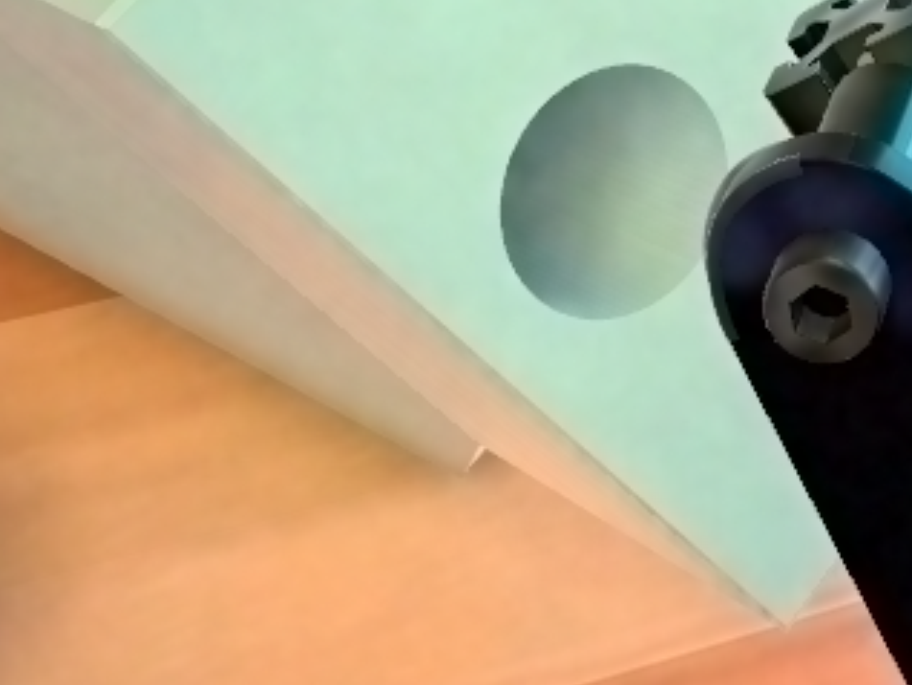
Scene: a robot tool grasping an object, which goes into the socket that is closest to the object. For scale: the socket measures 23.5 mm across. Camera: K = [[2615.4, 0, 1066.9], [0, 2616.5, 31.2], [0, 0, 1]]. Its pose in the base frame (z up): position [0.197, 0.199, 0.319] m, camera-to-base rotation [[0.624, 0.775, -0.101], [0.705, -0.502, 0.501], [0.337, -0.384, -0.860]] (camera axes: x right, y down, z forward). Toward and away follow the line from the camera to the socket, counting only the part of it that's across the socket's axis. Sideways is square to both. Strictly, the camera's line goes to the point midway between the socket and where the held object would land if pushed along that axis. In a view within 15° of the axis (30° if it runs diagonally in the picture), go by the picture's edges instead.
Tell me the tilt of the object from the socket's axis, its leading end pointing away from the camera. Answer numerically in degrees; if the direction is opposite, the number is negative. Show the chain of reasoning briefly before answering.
Leading end at (761, 238)
10 mm back along its center line: (845, 246)
If it were straight, that would be at (827, 266)
The difference has a component of 10.7 px further from the camera
At about 9.09 px/mm, that's 10.7 / 9.09 = 1.2 mm
Its rear end leans asin(1.2 / 10) = 7° that way, so its leading end points nearer to the camera
Answer: -7
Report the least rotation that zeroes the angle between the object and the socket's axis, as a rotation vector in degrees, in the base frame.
[11, 2, -9]
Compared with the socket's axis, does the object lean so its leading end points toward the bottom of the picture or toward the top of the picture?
down
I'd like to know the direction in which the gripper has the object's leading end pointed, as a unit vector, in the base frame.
[-0.57, -0.24, -0.78]
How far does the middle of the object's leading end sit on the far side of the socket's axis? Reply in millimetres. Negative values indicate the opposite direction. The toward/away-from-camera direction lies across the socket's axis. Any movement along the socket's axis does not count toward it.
6.4
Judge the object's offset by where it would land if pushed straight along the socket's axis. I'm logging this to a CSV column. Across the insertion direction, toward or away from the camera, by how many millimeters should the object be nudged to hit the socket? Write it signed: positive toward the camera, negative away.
6.4
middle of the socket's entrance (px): (617, 192)
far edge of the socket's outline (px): (714, 234)
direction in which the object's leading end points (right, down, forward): [-0.79, -0.02, 0.61]
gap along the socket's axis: 13.7 mm
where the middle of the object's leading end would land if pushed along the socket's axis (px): (676, 202)
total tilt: 14 degrees
